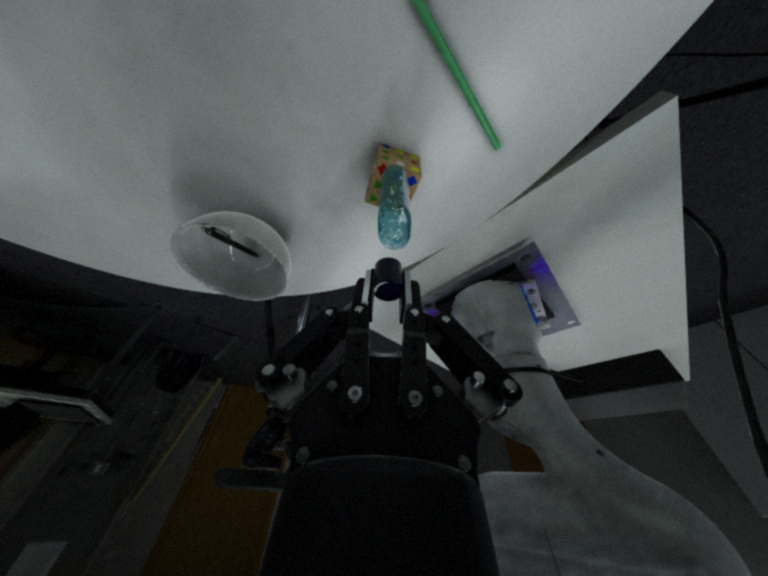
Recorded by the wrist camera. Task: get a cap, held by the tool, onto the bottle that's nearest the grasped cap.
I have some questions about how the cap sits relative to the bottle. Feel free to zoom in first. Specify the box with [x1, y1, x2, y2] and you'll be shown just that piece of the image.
[340, 190, 440, 290]
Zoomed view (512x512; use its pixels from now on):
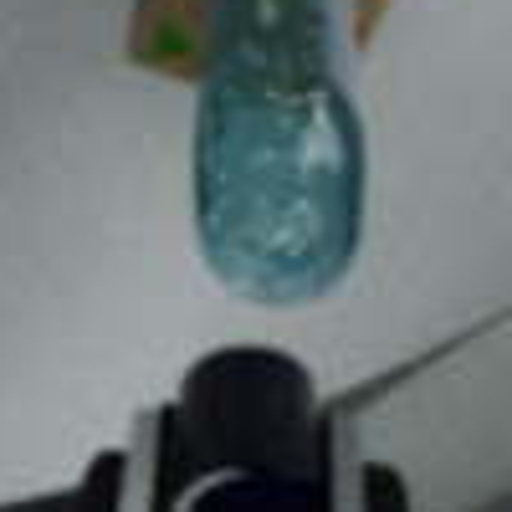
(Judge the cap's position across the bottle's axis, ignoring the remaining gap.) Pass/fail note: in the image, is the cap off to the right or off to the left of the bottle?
Off to the left
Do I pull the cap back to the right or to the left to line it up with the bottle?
right
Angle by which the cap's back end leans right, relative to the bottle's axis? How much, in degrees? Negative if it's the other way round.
1
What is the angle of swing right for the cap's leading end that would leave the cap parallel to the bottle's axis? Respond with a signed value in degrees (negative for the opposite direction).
1
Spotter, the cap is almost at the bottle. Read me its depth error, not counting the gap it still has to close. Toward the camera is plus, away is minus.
-7.8 mm
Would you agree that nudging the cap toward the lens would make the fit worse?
No
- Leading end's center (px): (247, 398)
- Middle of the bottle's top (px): (274, 211)
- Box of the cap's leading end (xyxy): [177, 343, 317, 447]
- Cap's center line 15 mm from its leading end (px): (247, 465)
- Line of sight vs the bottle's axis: 35 degrees
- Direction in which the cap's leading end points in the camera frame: [0.01, -0.74, 0.68]
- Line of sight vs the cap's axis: 42 degrees
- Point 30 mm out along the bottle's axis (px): (274, 322)
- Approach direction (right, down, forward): [0.03, -0.75, 0.66]
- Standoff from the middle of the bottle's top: 39.3 mm
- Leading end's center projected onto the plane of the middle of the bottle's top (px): (251, 247)
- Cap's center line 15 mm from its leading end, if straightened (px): (245, 467)
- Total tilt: 2 degrees
